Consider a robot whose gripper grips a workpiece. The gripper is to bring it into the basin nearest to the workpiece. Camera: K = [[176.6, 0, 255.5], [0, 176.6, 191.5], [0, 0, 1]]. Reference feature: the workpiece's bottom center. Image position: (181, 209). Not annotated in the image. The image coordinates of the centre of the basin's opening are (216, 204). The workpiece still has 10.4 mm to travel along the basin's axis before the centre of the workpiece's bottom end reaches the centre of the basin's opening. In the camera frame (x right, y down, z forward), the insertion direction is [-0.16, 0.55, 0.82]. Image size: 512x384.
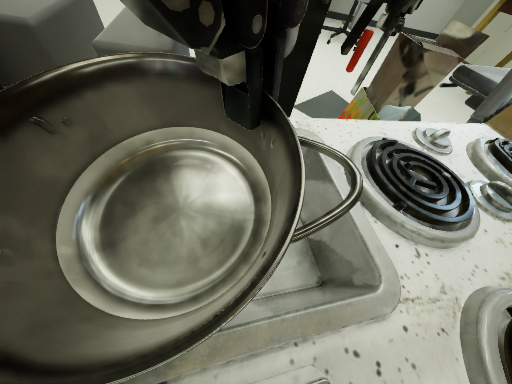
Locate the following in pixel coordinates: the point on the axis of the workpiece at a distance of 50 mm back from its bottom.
(147, 169)

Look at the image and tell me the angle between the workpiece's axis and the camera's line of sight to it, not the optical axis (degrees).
25.8 degrees

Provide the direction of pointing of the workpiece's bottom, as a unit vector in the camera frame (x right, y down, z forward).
[-0.10, 0.43, 0.90]

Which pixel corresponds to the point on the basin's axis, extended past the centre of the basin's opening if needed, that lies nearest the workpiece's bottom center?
(216, 197)

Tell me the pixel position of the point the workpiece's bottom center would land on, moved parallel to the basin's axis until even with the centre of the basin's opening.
(183, 216)

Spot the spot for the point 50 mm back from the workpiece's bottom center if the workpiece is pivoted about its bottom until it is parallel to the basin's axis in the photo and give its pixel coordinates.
(160, 157)

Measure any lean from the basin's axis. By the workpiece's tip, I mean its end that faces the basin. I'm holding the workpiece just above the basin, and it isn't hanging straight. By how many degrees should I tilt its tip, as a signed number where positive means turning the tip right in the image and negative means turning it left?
-6.2°

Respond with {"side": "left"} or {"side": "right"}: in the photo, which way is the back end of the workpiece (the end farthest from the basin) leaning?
{"side": "left"}

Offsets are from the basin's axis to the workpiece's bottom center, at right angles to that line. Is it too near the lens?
Yes

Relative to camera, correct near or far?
Far

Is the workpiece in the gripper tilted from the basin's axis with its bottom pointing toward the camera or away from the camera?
Away
